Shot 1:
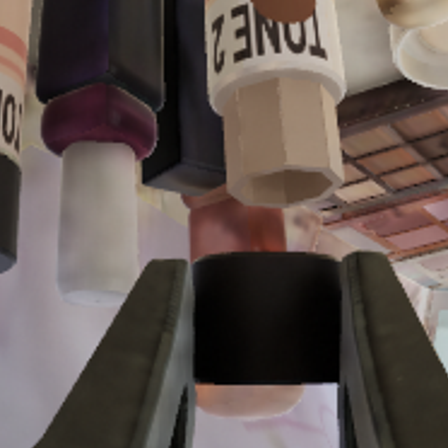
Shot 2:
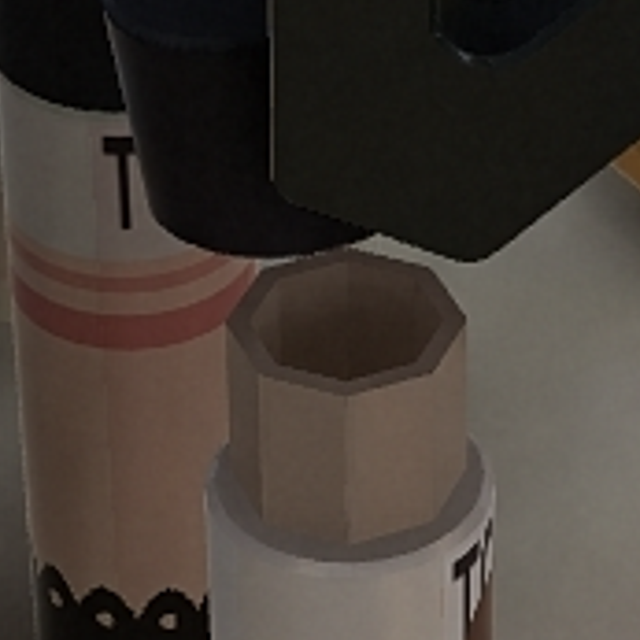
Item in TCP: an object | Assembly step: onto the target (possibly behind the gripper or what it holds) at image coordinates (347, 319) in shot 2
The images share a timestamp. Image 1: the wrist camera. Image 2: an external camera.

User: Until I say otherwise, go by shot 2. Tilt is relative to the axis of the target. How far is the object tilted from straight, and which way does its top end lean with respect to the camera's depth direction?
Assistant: 4.2 degrees, top end away from the camera
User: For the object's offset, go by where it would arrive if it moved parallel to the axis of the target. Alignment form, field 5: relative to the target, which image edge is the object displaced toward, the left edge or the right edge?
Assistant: Left edge
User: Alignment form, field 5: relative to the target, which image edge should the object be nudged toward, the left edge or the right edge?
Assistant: Right edge
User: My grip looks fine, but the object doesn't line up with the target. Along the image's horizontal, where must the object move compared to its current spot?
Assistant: To the right of it.
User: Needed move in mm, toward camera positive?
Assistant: 3.2 mm
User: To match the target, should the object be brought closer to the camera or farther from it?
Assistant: Closer
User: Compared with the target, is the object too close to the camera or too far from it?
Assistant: Too far
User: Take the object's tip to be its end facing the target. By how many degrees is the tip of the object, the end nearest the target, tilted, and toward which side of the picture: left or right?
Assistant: 8.8° to the right
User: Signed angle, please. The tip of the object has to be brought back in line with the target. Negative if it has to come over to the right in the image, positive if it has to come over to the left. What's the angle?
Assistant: 8.8°
